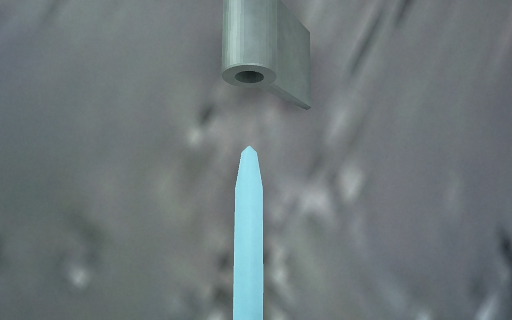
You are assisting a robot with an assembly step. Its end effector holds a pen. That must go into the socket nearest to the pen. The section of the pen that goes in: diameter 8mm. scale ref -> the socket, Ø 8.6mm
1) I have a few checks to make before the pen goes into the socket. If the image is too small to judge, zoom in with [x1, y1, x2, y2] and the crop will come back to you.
[140, 30, 380, 270]
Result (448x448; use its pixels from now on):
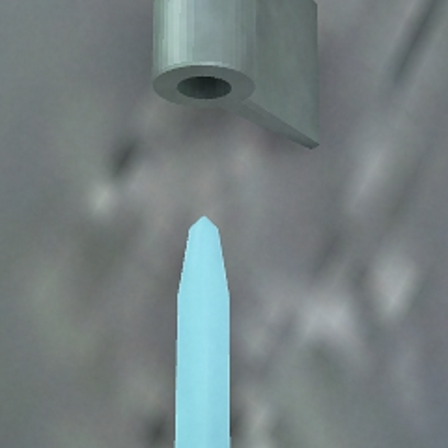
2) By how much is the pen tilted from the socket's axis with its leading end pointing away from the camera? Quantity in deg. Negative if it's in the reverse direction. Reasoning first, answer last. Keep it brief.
If it were straight, the pen would be seen about 78° from end-on
It's seen about 83° from end-on
Its tail end leans 83 - 78 = 5° farther from the camera, so its leading end points closer to the camera
Answer: -5
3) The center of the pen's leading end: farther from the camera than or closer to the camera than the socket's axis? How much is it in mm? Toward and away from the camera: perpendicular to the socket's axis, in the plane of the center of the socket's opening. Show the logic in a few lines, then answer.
Leading end at (203,215), socket at (204,88)
Gap along the axis ≈ 19.8 mm
Pushed straight in, it lands at (205,97)
Its miss has a component of 9.1 px farther from the camera
Scale that way ≈ 2.51 px/mm
Offset = 9.1 / 2.51 = 3.6 mm
Answer: Farther, 3.6 mm
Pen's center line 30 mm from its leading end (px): (202,406)
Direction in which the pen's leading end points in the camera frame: [0.01, -1.00, 0.07]
